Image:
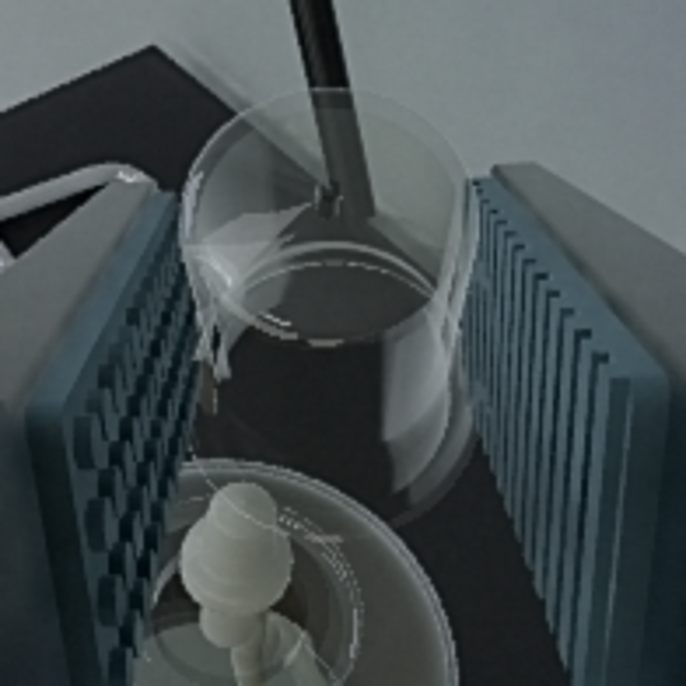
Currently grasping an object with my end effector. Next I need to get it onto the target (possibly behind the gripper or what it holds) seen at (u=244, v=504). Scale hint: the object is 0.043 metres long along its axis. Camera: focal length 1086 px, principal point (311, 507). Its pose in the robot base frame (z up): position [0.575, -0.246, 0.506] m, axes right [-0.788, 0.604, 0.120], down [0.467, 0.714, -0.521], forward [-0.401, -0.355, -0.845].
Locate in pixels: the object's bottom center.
(332, 397)
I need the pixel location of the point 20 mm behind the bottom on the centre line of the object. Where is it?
(330, 320)
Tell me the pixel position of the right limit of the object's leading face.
(482, 418)
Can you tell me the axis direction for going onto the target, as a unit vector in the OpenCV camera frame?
[-0.12, 0.52, 0.84]
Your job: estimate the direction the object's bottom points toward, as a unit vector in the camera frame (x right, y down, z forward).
[0.03, 0.28, 0.96]
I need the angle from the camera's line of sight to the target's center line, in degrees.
32
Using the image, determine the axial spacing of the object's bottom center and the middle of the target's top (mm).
38
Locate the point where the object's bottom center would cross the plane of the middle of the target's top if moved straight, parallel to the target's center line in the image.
(296, 556)
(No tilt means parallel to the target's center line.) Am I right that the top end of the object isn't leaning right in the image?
Yes
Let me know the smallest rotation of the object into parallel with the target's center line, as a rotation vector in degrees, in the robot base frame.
[7, -16, 0]
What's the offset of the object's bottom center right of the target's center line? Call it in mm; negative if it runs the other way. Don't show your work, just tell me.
9
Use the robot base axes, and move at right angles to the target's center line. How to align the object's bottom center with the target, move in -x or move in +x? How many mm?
1 mm +x
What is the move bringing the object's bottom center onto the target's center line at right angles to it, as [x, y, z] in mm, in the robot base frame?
[1.1, -11.4, 0.0]
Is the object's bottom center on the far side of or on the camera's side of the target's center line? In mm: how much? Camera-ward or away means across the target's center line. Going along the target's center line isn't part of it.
7 mm to the camera's side
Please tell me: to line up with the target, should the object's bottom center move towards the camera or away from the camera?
away
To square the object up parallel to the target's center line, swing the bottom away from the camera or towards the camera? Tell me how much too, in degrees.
16° towards
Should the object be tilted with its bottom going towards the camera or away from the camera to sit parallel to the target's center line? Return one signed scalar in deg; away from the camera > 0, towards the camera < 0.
-16
